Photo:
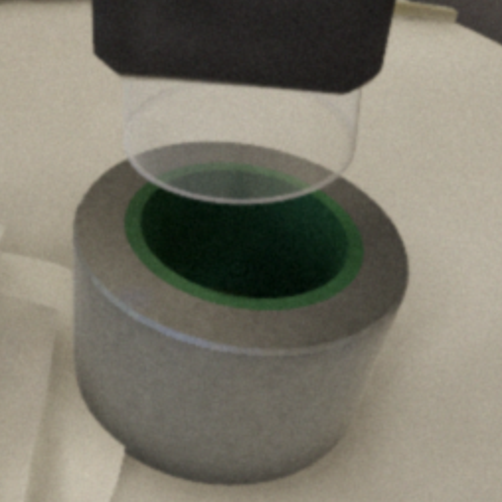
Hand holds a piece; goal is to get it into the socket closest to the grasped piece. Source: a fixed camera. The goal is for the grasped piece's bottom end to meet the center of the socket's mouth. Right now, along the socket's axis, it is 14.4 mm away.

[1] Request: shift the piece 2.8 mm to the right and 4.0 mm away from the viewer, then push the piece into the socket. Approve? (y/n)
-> No. Swing the piece's top 7° to the right and 4° away from the viewer, pivoting on its leading end. Then make that move, and slide it straight in.

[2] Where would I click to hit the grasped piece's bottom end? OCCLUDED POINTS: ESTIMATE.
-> (239, 134)

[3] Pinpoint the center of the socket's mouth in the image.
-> (246, 227)

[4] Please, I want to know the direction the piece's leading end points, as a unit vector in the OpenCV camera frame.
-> [-0.14, 0.62, 0.77]

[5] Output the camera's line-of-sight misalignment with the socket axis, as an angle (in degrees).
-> 54

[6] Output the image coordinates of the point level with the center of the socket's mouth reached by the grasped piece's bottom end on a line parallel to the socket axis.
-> (219, 242)
